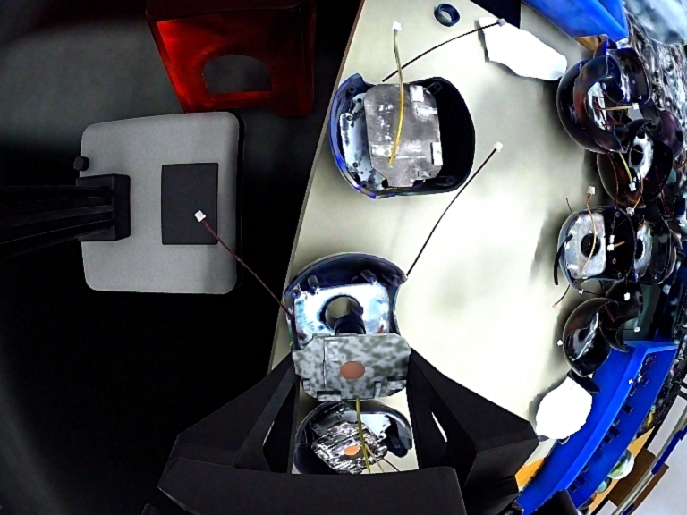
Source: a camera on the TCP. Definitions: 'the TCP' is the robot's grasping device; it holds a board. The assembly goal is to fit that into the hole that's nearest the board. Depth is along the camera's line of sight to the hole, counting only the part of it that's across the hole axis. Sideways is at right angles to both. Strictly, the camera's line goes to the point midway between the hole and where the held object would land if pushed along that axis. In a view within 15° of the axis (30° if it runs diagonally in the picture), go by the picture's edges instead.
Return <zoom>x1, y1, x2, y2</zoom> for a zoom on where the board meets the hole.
<zoom>260, 230, 420, 390</zoom>
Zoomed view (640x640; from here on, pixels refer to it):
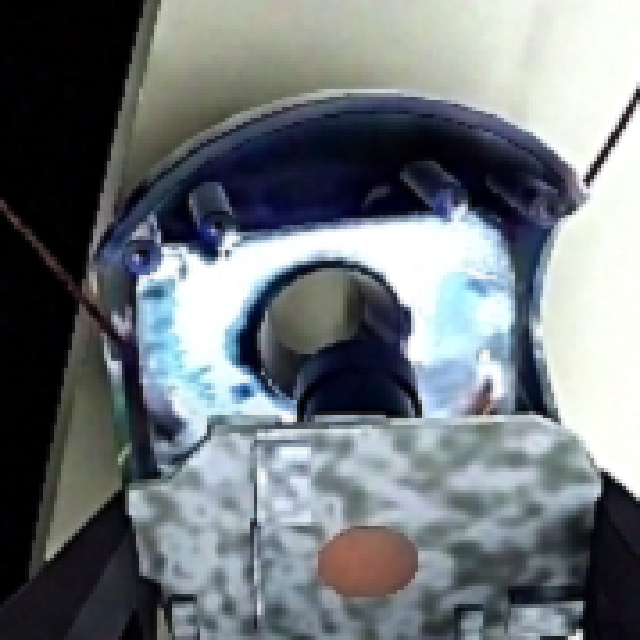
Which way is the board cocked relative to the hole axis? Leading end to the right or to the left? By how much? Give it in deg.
Right, 14°
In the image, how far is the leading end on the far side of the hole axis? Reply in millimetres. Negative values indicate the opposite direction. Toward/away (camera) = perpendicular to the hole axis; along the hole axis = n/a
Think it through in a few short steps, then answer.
Leading end at [357, 387], hole at [333, 341]
Gap along the axis ≈ 28.3 mm
Pushed straight in, it lands at [316, 312]
Its miss has a component of 33.4 px nearer to the camera
Scale that way ≈ 5.92 px/mm
Offset = 33.4 / 5.92 = 5.6 mm
Final answer: -5.6
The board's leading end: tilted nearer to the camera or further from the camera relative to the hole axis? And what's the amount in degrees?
Nearer, 6°
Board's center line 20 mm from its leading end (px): [363, 485]
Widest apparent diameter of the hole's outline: 155 px
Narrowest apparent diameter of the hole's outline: 139 px
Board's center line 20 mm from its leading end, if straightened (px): [394, 456]
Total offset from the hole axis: 5.6 mm
